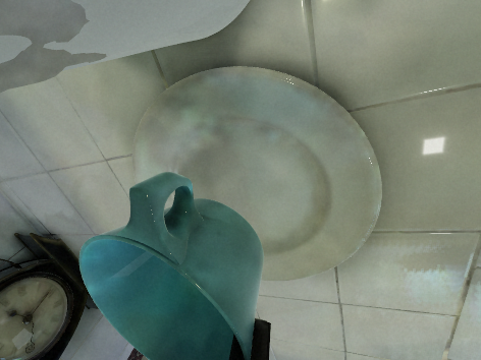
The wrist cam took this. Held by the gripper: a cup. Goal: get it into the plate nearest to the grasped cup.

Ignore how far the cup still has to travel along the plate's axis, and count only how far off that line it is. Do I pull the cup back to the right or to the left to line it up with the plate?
right

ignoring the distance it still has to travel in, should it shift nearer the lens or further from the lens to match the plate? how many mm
further from the lens, 9.1 mm

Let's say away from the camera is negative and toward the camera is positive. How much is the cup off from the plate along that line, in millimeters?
+9.1 mm

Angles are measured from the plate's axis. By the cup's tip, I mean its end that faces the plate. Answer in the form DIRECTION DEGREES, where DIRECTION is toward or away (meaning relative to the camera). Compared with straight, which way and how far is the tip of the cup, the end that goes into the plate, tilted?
away 2

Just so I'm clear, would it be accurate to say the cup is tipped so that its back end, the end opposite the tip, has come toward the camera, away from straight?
Yes

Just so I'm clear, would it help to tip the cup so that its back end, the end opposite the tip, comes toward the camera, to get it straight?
No

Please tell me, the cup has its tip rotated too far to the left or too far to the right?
Too far to the right.

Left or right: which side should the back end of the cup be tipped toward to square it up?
Right

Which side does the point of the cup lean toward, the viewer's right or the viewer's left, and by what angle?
The viewer's right, 9°
